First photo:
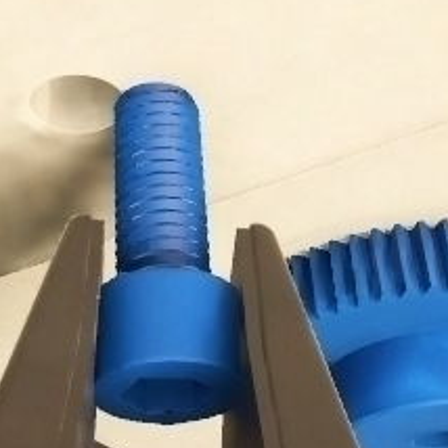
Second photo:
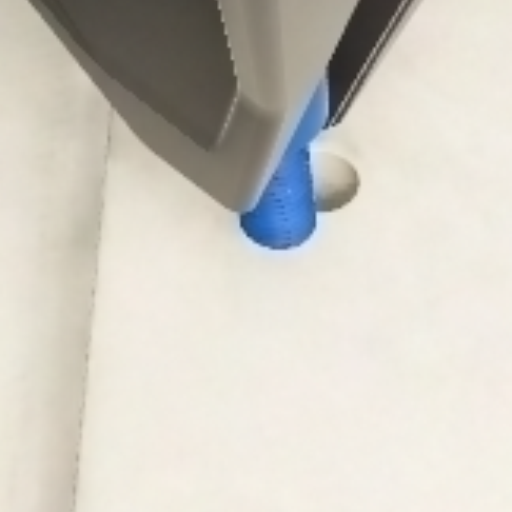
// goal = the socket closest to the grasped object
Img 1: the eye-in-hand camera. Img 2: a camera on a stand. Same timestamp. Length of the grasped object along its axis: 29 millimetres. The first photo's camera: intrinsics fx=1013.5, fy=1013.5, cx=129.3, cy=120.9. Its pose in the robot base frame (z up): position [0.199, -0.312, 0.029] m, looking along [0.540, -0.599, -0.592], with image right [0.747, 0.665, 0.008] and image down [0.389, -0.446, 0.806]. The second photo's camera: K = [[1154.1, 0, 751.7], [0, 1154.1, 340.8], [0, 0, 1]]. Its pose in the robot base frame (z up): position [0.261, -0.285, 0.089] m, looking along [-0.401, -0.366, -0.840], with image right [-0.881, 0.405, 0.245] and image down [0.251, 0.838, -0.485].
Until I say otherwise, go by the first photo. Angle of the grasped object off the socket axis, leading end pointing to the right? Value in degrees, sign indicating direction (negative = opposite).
-0.5
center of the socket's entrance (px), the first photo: [77, 106]
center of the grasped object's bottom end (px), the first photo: [156, 108]
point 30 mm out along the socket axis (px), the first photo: [68, 414]
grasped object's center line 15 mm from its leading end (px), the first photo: [162, 245]
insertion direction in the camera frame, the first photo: [-0.01, -0.81, 0.59]
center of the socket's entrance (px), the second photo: [318, 180]
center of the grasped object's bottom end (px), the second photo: [278, 222]
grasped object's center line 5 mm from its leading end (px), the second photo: [275, 197]
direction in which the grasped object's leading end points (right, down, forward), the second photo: [-0.26, 0.47, 0.84]
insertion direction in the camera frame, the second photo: [-0.24, 0.49, 0.84]
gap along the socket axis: 0.3 mm
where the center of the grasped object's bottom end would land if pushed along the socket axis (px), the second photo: [279, 223]
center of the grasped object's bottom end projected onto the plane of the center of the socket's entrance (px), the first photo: [156, 106]
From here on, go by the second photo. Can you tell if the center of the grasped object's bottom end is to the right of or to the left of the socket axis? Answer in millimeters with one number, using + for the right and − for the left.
-5.0
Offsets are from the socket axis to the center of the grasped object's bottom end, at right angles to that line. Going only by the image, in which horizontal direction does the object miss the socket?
Leftward
